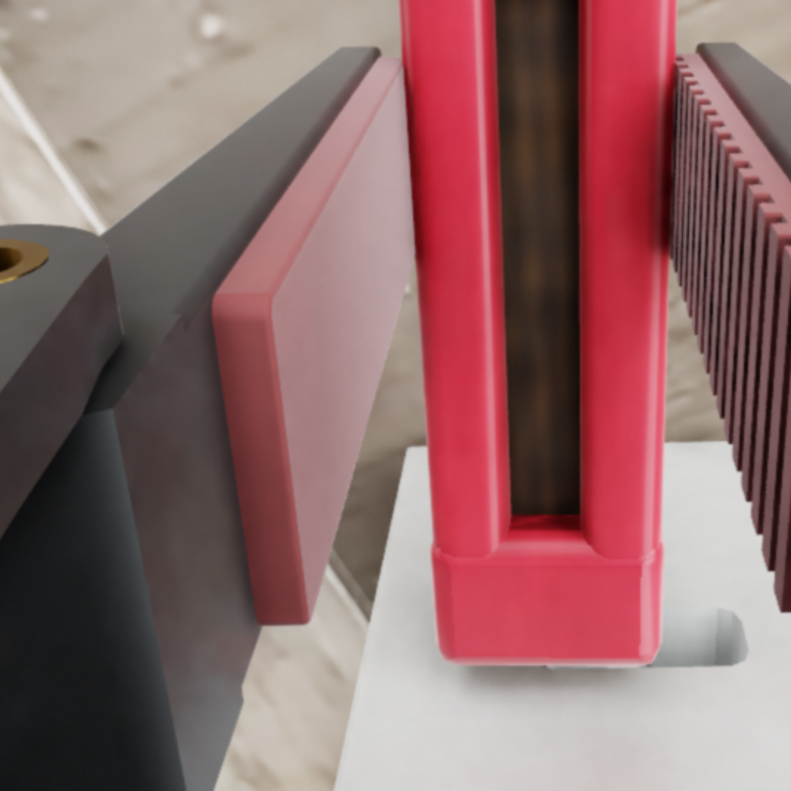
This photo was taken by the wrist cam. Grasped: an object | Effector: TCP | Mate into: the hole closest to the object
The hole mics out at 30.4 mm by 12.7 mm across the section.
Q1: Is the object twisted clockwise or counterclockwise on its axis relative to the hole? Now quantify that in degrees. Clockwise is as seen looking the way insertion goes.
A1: 2° clockwise

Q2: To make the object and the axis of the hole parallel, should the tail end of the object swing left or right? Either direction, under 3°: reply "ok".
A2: ok

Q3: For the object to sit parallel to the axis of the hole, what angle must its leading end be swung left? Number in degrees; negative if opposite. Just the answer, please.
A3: 0

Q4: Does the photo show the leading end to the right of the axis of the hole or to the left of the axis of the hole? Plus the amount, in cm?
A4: 1.2 cm left

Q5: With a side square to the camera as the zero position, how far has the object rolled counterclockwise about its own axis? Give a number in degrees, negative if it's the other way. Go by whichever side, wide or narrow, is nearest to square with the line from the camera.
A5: -3

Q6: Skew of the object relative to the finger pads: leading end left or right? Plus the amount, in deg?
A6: 0°

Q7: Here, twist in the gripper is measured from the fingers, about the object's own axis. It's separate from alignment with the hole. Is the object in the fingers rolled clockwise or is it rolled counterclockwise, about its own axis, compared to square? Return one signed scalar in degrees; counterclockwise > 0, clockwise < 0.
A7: -3

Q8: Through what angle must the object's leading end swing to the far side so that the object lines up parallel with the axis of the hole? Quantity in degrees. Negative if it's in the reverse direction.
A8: 1

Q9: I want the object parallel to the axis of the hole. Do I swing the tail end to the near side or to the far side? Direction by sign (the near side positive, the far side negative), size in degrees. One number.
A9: 1

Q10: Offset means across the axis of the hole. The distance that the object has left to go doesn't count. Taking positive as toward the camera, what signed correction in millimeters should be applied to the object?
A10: -9 mm

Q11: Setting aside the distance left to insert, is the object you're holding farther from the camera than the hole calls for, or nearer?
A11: Nearer

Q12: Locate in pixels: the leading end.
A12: [549, 646]

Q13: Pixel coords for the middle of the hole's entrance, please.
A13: [638, 637]

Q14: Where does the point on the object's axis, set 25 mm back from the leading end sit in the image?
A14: [546, 484]

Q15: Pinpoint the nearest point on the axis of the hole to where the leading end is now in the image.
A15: [639, 605]

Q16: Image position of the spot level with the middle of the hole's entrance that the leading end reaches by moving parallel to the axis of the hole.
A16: [550, 679]
